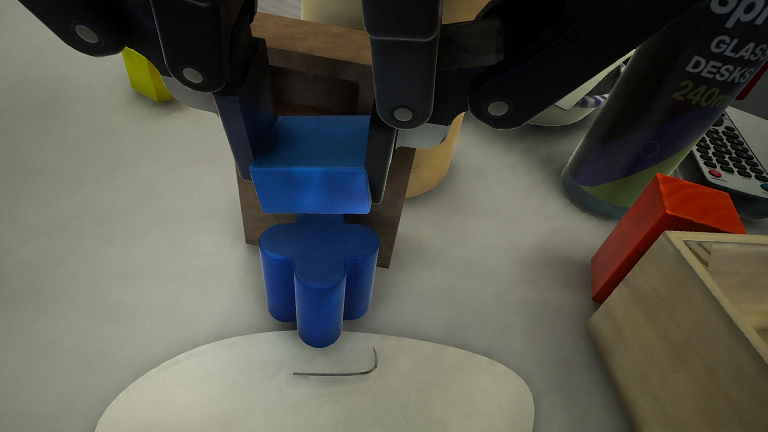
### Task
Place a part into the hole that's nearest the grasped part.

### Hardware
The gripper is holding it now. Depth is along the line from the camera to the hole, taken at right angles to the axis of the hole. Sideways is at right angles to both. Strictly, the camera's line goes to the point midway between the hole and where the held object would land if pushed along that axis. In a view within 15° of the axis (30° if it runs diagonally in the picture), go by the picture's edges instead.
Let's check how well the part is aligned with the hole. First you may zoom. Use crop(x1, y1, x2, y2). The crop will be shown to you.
crop(210, 0, 500, 290)
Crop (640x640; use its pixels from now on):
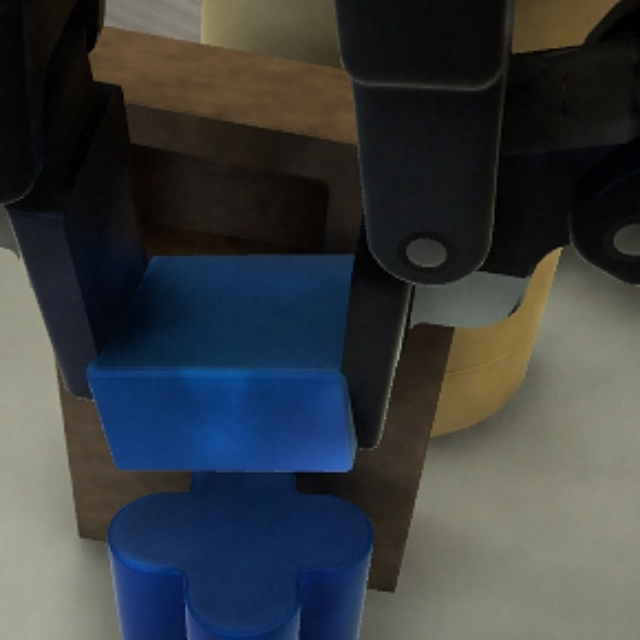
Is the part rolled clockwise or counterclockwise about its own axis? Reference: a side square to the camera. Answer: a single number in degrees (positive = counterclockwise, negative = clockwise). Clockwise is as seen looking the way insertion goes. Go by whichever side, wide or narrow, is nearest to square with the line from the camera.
24
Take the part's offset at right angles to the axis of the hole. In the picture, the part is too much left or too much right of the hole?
Too much right
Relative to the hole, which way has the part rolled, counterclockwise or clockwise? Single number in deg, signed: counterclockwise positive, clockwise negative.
11
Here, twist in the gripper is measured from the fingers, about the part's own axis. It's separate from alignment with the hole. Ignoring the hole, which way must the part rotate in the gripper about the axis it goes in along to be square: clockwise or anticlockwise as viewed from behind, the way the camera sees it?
clockwise
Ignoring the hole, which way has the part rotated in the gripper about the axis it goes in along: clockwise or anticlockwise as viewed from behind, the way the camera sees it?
anticlockwise
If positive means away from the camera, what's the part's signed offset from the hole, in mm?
+1.7 mm
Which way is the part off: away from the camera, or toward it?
away
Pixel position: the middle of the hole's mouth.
(206, 221)
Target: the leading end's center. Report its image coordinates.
(267, 301)
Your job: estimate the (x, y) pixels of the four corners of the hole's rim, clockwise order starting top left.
(82, 134), (330, 179), (318, 300), (94, 259)
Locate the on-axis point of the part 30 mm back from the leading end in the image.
(224, 426)
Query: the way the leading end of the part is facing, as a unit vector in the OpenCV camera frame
[0.09, -0.67, 0.73]
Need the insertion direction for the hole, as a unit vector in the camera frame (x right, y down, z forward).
[0.11, -0.67, 0.73]
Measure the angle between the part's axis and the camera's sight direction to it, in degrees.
34°
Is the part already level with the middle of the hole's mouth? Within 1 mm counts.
no
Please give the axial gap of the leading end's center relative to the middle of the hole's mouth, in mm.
9.6 mm
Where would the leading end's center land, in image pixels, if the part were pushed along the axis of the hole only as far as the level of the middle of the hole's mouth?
(280, 269)
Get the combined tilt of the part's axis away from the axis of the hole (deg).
1°
